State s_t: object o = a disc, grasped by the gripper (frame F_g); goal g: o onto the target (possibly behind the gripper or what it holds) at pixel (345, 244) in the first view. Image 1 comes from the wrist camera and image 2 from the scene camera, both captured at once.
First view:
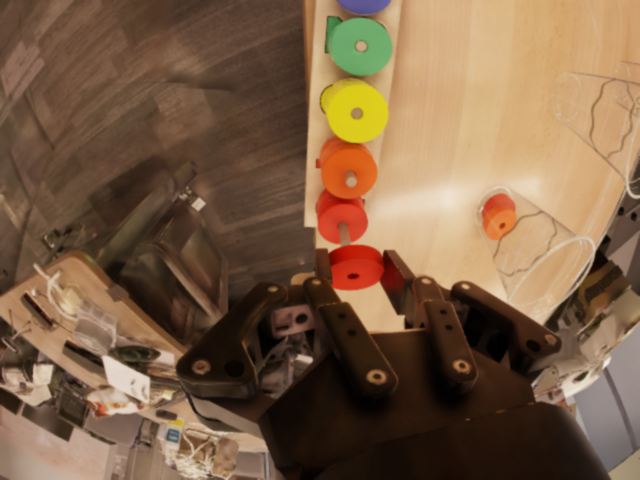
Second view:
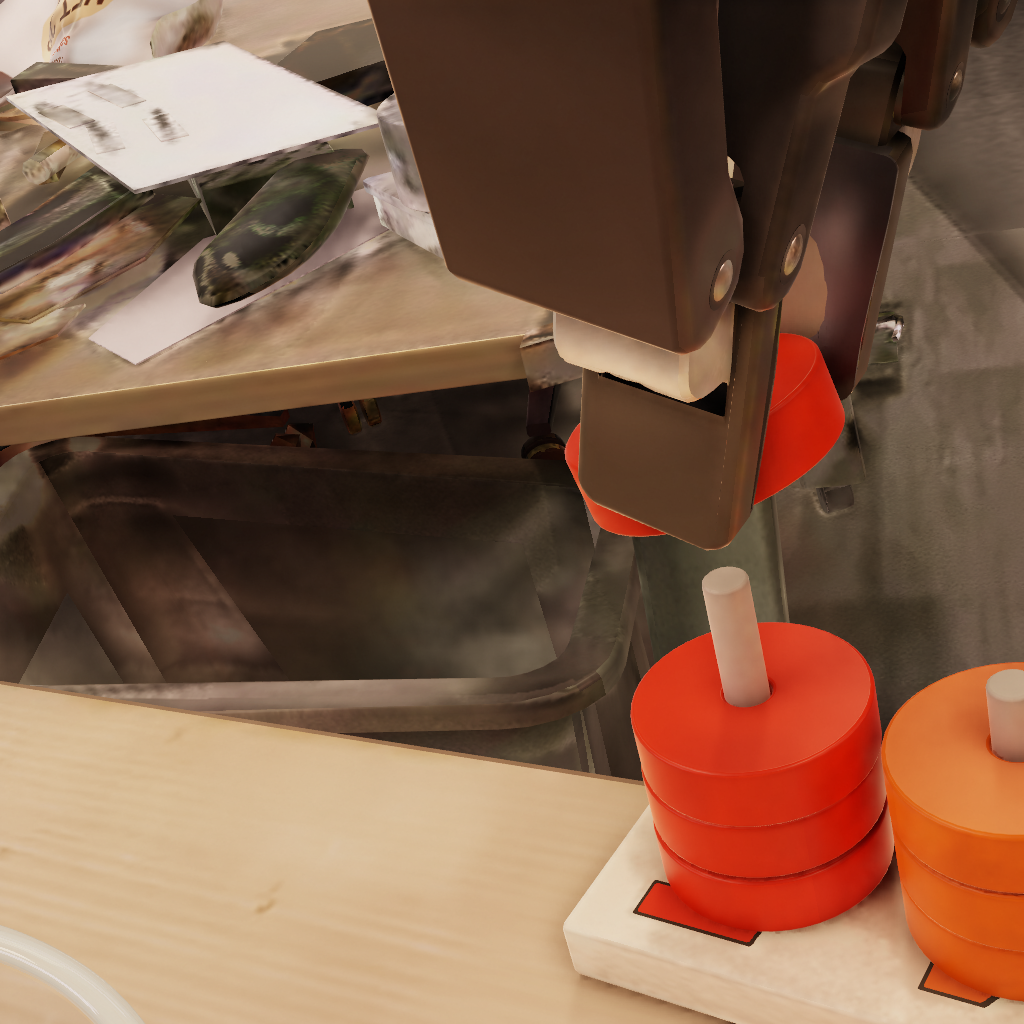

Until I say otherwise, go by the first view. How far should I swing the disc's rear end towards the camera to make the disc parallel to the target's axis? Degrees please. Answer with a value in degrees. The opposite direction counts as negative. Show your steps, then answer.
Leading end at (352, 262)
10 mm back along its center line: (354, 276)
If it were straight, that would be at (354, 273)
The difference has a component of 2.7 px farther from the camera
At about 1.16 px/mm, that's 2.7 / 1.16 = 2.3 mm
Its rear end leans asin(2.3 / 10) = 13° that way, so its leading end points closer to the camera
Answer: +13
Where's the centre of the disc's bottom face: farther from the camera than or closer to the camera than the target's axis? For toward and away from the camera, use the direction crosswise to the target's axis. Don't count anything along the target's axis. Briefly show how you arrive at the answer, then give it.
The first view: leading end at (352, 262), target at (345, 244)
The second view: leading end at (716, 463), target at (724, 578)
Let g be the gap along the axis, d the offset away from the first view's camera, and s the offset to the right in the first view
s ≈ 2.3 mm
In the first view it looks 11.2 mm out along the axis: 0.65 g + 0.76 d - 0.01 s = 11.2
In the second view it looks 2.0 mm across the axis (right is positive): -0.96 d - 0.3 s = 2.0
Solving: g = 20.5 mm, d = -2.8 mm
Answer: Closer
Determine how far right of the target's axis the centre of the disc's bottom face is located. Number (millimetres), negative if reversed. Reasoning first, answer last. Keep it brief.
Leading end at (352, 262), target at (345, 244)
Gap along the axis ≈ 20.6 mm
Pushed straight on, it lands at (348, 240)
Its miss has a component of 3.4 px right
Scale that way ≈ 1.5 px/mm
Offset = 3.4 / 1.5 = 2.3 mm
Answer: +2.3
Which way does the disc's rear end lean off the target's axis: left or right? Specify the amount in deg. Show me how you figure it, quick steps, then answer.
Leading end at (352, 262)
10 mm back along its center line: (354, 276)
If it were straight, that would be at (354, 273)
The difference has a component of 0.9 px left
At about 1.71 px/mm, that's 0.9 / 1.71 = 0.5 mm
Its rear end leans asin(0.5 / 10) = 3° that way, so its leading end points right
Answer: 3 degrees left
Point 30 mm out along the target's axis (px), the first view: (351, 277)
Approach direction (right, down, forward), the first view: [-0.04, -0.63, 0.78]
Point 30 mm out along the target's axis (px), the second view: (688, 396)
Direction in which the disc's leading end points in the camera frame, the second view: [0.42, 0.84, 0.35]
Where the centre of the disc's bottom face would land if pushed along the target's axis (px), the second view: (740, 587)
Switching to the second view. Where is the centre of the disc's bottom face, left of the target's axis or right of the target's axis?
Right
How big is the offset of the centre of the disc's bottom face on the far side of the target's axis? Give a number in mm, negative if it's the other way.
-3.0
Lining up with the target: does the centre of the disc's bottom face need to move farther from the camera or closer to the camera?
Farther
